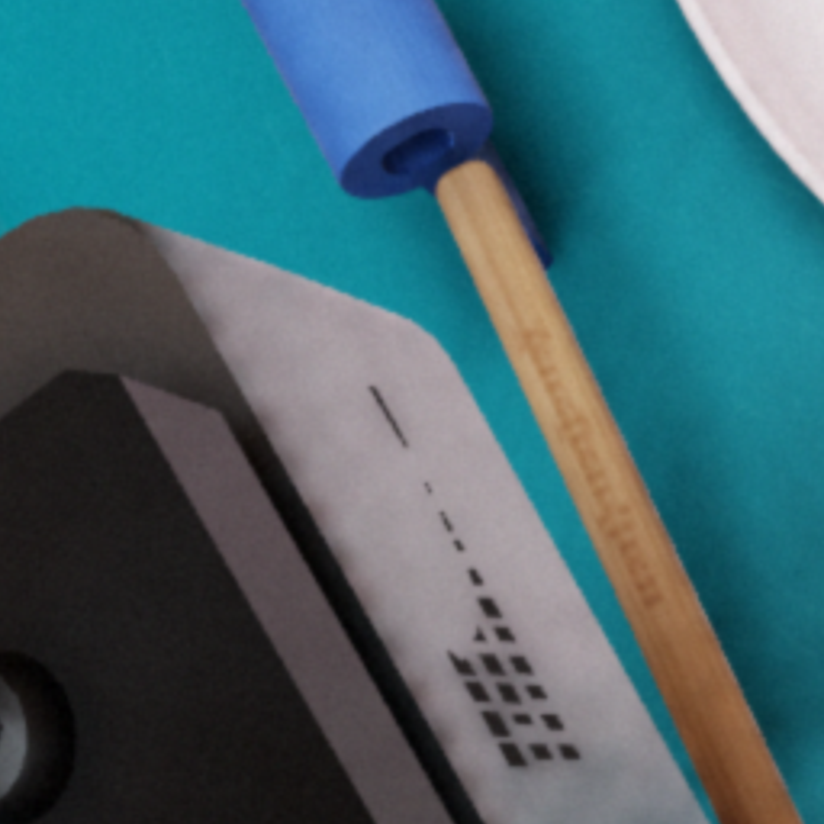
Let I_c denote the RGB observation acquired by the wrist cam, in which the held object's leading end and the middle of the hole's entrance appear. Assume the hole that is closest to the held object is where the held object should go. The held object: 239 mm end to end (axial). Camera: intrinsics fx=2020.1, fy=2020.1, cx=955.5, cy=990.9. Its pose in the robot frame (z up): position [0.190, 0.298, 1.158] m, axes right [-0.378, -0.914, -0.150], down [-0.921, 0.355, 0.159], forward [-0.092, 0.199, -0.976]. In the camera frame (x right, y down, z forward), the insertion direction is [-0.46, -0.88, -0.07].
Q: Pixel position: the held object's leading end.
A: (465, 181)

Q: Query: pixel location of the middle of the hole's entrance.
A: (417, 151)

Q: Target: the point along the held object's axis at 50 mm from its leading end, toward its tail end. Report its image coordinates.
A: (641, 563)

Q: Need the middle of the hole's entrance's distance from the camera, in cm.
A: 23.9 cm

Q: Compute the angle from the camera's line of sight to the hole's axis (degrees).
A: 68.0 degrees

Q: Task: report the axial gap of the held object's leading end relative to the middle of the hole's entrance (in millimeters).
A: 3 mm

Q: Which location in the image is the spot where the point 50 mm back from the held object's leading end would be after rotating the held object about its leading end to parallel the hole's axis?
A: (684, 596)

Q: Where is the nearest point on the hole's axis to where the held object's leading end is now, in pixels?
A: (433, 181)

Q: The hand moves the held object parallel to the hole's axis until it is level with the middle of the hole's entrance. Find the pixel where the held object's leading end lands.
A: (450, 152)

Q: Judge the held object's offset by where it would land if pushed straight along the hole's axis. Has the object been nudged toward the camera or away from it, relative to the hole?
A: Away from it

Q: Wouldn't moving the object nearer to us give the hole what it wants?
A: Yes

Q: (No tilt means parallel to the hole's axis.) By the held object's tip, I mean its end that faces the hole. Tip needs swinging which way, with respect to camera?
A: Toward the camera.

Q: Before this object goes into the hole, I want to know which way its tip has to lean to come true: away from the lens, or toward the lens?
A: Toward the lens

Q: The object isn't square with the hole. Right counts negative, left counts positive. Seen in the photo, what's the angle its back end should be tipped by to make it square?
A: -2.8°

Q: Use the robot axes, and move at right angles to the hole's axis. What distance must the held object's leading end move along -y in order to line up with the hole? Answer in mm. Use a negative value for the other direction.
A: -2

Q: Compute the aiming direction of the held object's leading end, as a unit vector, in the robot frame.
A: [0.94, 0.12, -0.31]

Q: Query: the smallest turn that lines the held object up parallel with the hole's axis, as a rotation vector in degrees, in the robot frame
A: [2, -18, -2]

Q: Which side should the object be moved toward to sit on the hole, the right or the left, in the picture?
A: left

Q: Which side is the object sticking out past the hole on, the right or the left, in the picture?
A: right

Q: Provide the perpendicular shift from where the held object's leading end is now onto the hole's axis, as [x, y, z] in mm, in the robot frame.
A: [-0.2, 2.0, 4.7]
